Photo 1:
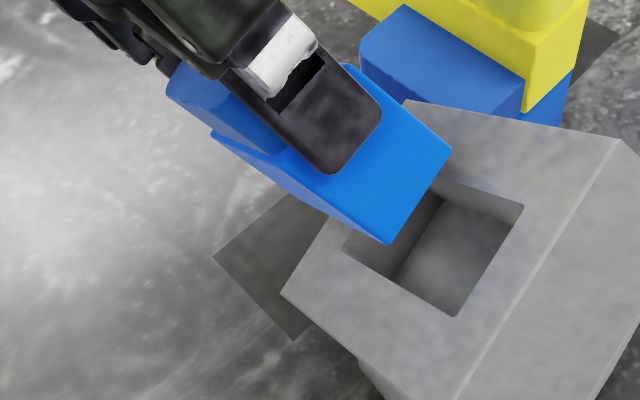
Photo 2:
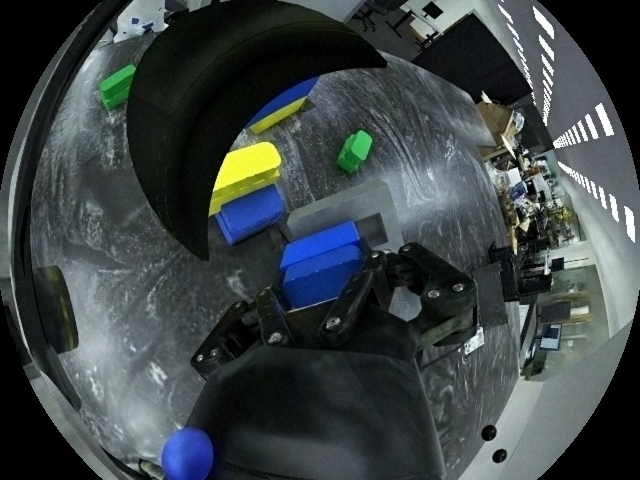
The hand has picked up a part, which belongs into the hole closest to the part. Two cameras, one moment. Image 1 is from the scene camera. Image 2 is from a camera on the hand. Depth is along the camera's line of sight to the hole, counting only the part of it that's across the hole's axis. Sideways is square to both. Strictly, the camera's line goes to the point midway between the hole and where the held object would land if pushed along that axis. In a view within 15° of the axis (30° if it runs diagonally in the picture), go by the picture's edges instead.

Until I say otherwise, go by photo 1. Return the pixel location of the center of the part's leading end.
[368, 176]
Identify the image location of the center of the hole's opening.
[421, 230]
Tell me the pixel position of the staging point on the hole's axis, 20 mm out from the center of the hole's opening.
[370, 192]
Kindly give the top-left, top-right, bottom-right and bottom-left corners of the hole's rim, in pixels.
[396, 162], [526, 205], [454, 318], [339, 250]
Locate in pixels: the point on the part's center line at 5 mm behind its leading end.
[356, 167]
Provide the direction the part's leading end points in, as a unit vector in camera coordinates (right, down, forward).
[0.73, 0.52, 0.44]
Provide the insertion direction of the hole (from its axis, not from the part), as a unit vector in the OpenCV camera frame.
[0.73, 0.51, 0.45]
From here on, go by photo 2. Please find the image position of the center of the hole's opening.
[352, 239]
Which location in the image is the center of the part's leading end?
[324, 247]
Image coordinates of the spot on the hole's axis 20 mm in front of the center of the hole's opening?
[356, 249]
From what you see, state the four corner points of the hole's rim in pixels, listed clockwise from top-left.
[314, 236], [380, 212], [388, 241], [327, 264]
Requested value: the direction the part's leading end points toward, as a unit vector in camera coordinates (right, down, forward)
[0.00, -0.43, 0.90]
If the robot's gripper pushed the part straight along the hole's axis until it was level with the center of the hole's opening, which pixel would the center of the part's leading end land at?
[324, 243]
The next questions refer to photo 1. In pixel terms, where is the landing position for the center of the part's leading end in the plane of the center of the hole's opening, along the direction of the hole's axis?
[388, 191]
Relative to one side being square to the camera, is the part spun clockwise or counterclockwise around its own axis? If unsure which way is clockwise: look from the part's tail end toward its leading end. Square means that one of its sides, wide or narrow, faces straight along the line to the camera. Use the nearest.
counterclockwise
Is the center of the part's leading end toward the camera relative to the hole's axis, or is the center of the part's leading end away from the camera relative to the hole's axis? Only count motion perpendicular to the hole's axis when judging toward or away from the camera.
away
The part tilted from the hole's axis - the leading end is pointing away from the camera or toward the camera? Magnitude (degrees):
toward, 1°
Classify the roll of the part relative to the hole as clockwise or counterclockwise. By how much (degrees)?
0°
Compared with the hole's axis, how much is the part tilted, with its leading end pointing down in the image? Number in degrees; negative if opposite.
1
